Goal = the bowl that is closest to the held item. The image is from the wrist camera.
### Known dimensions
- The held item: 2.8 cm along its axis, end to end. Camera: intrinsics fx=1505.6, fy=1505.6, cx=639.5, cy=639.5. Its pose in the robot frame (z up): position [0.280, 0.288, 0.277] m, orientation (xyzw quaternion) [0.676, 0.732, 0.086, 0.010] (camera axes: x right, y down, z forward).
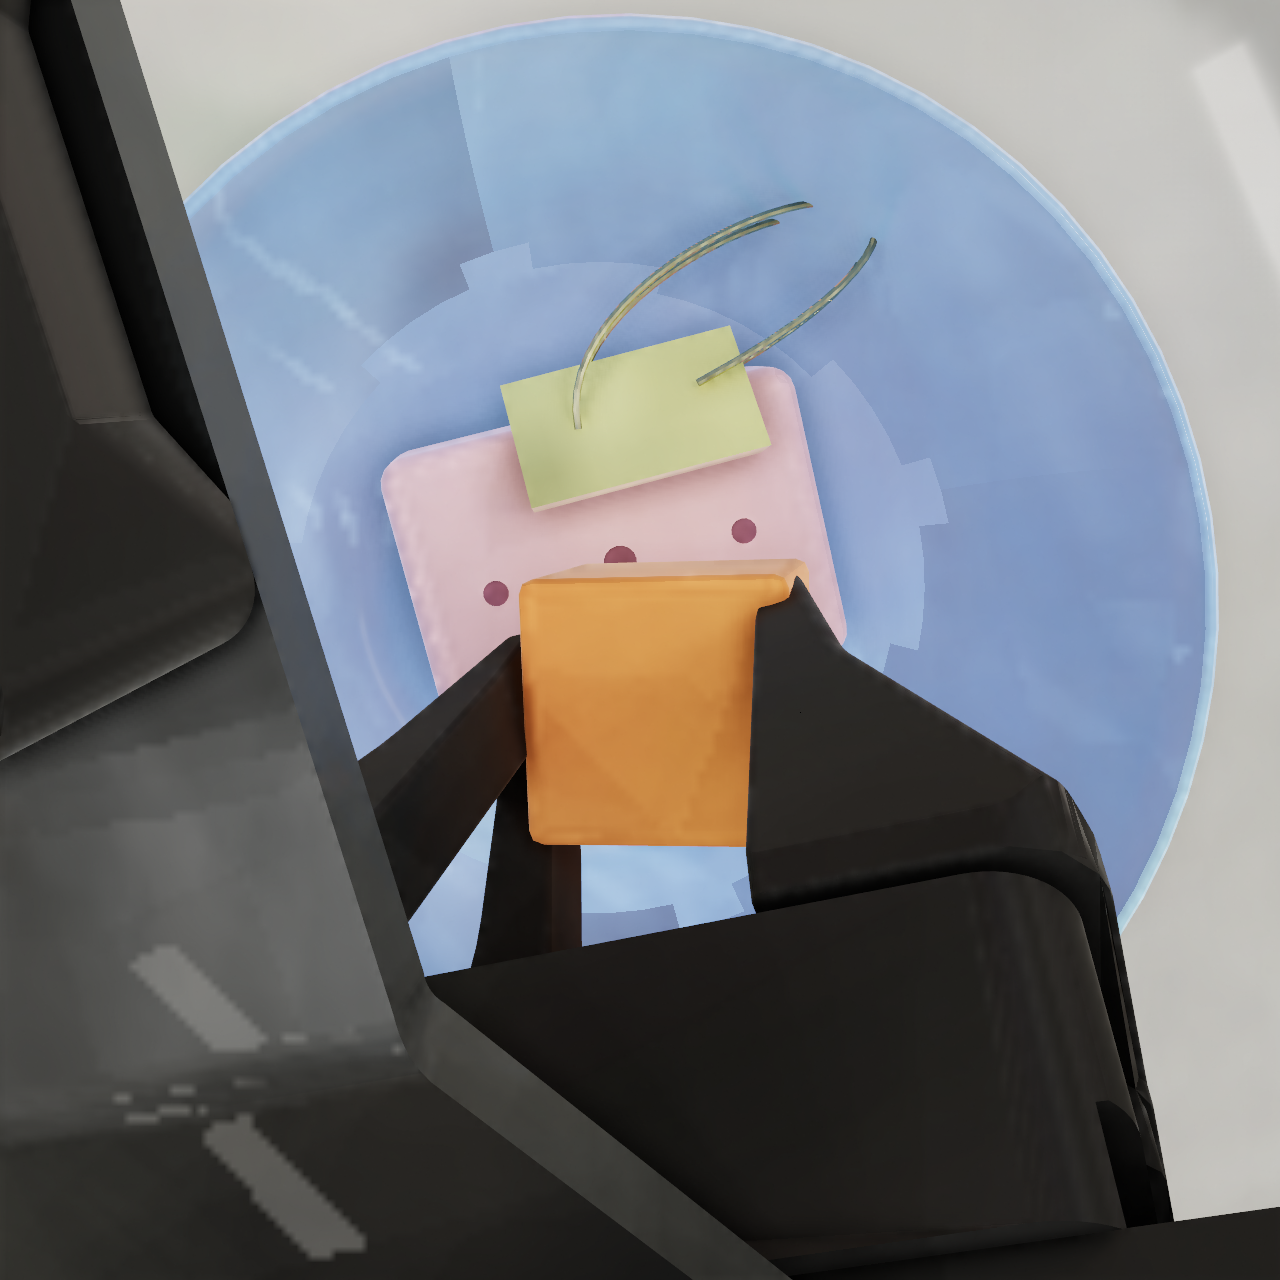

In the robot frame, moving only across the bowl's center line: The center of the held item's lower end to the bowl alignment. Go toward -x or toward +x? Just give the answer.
-x

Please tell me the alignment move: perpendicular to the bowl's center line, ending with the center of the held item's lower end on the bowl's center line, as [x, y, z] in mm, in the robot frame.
[-2.1, -6.0, 0.0]

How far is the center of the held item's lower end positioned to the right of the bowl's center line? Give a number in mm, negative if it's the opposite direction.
5.8

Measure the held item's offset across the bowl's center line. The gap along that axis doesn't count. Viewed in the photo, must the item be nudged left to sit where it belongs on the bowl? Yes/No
Yes

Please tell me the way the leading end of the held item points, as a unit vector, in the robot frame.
[0.00, 0.29, -0.96]

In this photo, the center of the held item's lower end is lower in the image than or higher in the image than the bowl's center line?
Lower

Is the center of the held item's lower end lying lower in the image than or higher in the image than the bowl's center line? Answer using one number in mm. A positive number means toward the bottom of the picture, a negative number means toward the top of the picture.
2.6

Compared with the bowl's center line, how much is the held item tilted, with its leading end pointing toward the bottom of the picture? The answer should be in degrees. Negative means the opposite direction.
1

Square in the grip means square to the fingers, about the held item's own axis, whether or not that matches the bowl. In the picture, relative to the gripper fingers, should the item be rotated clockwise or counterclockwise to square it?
It should be rotated counterclockwise.

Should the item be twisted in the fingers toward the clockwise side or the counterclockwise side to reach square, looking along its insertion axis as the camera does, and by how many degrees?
the counterclockwise side, 12 degrees

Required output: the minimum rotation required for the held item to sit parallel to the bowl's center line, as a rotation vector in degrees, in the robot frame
[-17, 0, 0]
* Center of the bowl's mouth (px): (640, 647)
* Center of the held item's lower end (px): (695, 676)
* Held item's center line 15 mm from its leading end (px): (674, 696)
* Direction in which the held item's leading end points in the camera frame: [0.19, -0.11, 0.97]
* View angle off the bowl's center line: 10 degrees

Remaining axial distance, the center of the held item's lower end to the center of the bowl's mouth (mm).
Unclear when looking along the axis: probably 0 to 16 mm. A look from the side would settle it.
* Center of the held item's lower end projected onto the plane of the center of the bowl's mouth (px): (687, 667)
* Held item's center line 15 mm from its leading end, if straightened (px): (714, 699)
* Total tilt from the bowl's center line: 17 degrees
